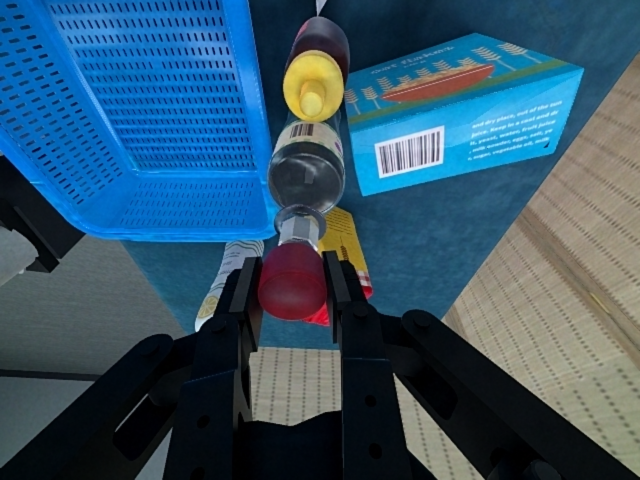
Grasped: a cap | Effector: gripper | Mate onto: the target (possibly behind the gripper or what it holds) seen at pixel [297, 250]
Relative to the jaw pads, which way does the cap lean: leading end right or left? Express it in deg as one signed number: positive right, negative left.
1
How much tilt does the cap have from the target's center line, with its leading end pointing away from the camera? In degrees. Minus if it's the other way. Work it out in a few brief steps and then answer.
Leading end at (293, 268)
20 mm back along its center line: (292, 296)
If it were straight, that would be at (288, 304)
The difference has a component of 6.3 px toward the camera
At about 1.26 px/mm, that's 6.3 / 1.26 = 5.0 mm
Its rear end leans asin(5.0 / 20) = 14° that way, so its leading end points away from the camera
Final answer: 14
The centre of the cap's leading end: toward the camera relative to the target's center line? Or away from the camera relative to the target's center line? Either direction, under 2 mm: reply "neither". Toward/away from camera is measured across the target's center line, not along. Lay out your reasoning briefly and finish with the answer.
Leading end at (293, 268), target at (297, 250)
Gap along the axis ≈ 22.7 mm
Pushed straight on, it lands at (297, 236)
Its miss has a component of 14.4 px toward the camera
Scale that way ≈ 1.22 px/mm
Offset = 14.4 / 1.22 = 11.8 mm
Final answer: toward
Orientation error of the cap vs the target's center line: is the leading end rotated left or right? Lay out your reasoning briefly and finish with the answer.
Leading end at (293, 268)
20 mm back along its center line: (292, 296)
If it were straight, that would be at (288, 304)
The difference has a component of 3.1 px right
At about 2.34 px/mm, that's 3.1 / 2.34 = 1.3 mm
Its rear end leans asin(1.3 / 20) = 4° that way, so its leading end points left
Final answer: left
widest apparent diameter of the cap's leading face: 61 px
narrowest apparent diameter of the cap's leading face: 48 px
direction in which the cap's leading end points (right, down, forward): [-0.07, -0.51, 0.86]
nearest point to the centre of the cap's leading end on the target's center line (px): (293, 282)
